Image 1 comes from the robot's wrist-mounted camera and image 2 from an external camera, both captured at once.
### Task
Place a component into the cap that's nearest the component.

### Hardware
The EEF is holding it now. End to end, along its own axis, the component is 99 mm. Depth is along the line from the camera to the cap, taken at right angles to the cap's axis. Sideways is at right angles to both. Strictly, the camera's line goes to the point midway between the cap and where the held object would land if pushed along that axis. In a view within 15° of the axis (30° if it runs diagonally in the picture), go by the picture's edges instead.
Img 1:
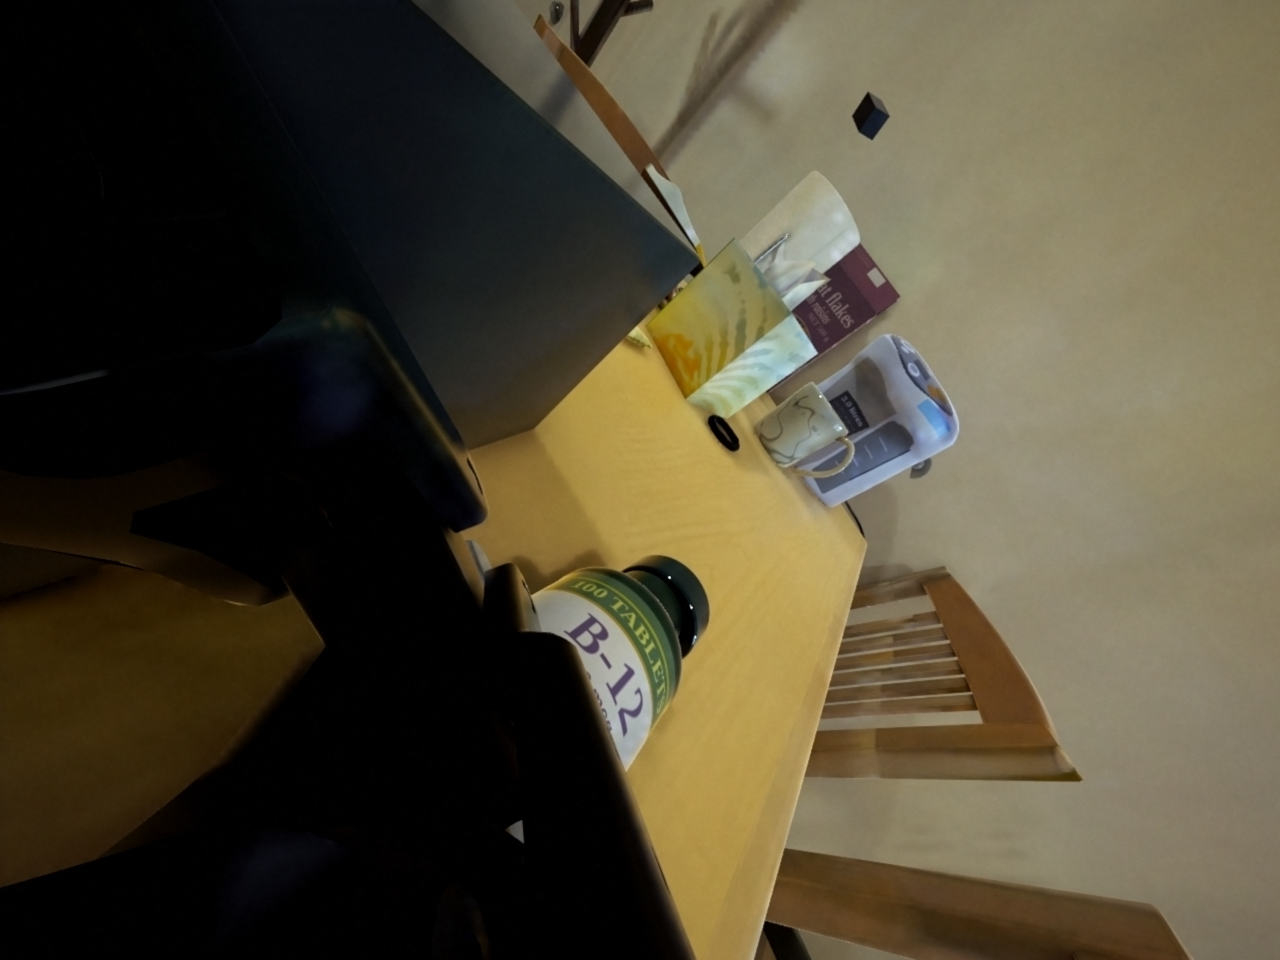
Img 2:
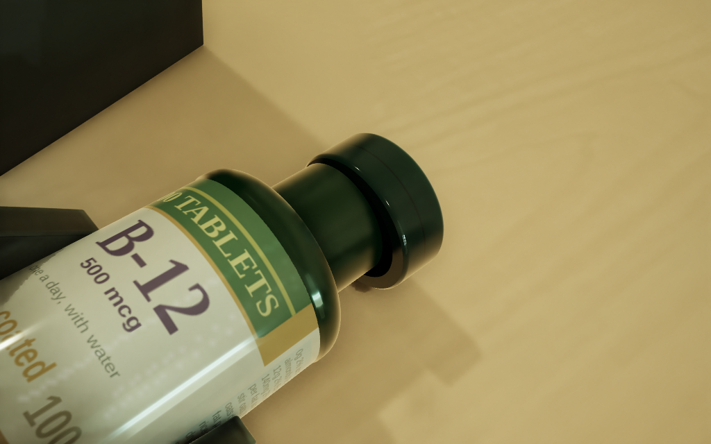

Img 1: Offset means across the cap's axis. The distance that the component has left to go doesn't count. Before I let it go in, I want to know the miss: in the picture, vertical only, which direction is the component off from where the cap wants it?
Up
